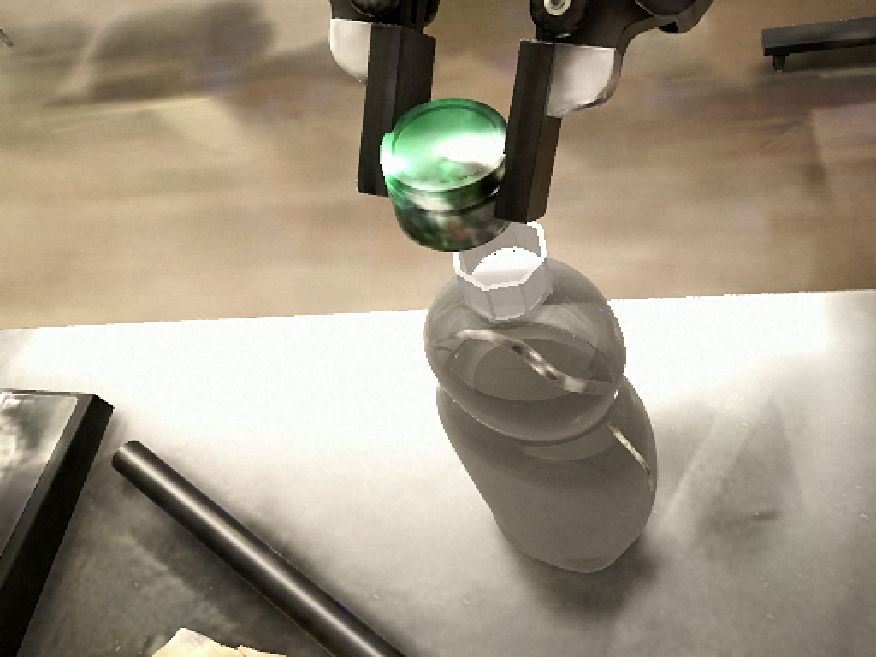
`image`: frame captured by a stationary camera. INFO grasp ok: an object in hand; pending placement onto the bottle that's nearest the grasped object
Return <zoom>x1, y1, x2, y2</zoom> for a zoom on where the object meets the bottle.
<zoom>330, 90, 600, 360</zoom>
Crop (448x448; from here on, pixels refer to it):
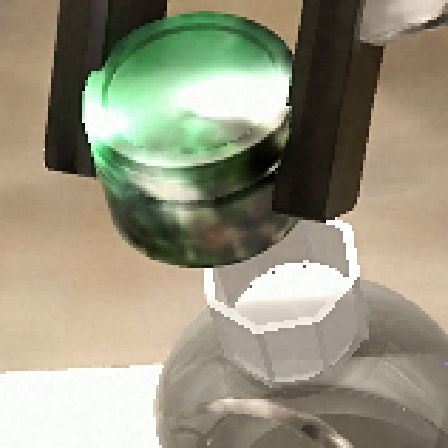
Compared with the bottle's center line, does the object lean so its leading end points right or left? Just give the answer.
Left
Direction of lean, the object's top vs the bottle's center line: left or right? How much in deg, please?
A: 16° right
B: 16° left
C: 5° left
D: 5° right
D
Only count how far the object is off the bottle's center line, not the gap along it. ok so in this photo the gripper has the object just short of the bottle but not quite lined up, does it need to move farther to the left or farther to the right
farther to the right
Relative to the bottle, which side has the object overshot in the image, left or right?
Left
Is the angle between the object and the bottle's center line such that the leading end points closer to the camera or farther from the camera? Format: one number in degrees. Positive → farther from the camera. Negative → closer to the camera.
-1
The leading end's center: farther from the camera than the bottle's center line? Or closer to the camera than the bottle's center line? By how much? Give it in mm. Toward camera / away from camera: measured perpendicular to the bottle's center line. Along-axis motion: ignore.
Farther, 6.3 mm
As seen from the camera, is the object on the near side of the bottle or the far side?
far
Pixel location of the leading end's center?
(209, 187)
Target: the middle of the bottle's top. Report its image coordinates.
(279, 264)
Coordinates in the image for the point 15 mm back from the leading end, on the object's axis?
(196, 112)
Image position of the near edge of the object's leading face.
(230, 266)
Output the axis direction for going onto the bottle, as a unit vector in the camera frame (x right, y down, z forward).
[0.22, 0.50, 0.84]
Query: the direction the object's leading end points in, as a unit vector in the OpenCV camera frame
[0.14, 0.54, 0.83]
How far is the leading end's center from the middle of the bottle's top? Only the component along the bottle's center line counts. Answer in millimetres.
14.2 mm
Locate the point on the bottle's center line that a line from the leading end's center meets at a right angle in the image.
(264, 205)
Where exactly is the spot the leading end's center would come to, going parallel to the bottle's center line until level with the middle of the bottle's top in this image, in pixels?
(227, 246)
